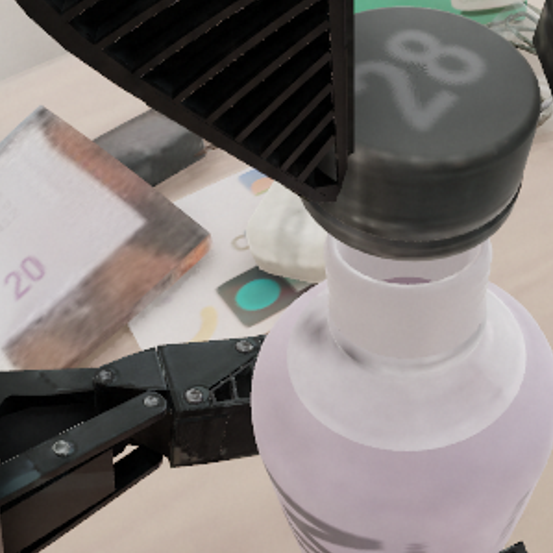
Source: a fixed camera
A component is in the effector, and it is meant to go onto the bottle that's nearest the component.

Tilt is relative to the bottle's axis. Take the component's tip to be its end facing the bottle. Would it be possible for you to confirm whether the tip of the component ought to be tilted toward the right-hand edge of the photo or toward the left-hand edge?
It ought to be tilted toward the right-hand edge.
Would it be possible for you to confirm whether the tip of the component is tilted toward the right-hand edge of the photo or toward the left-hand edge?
It is tilted toward the left-hand edge.
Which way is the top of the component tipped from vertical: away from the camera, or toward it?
toward
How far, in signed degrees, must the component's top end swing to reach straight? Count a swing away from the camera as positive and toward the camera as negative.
+15.9°
